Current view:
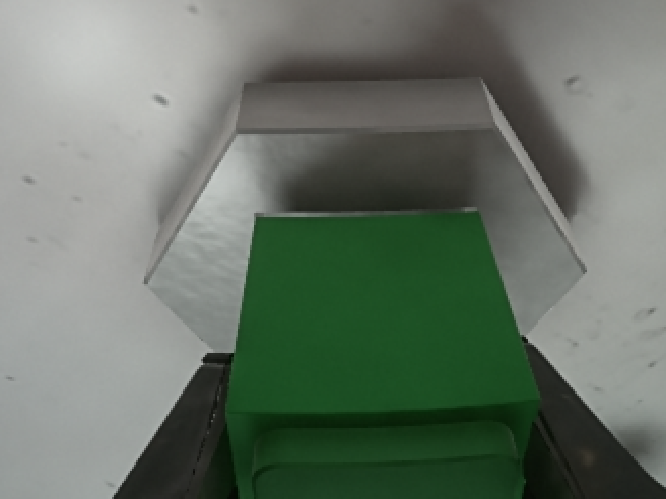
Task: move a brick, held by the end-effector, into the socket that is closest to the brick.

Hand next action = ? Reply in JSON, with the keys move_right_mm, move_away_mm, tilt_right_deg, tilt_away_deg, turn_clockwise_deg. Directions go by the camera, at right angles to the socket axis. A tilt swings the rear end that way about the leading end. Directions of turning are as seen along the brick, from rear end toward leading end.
{"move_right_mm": -0.2, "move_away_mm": 4.6, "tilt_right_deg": -1, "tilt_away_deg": 7, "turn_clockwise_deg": 0}
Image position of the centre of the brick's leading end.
[368, 301]
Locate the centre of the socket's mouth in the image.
[366, 289]
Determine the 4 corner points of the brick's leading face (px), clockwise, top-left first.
[254, 216], [480, 210], [467, 370], [268, 376]
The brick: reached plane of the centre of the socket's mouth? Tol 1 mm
no
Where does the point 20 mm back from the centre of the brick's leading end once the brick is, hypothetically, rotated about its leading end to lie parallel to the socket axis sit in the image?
[373, 406]
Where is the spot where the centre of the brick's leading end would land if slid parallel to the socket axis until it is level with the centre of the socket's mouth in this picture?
[366, 268]
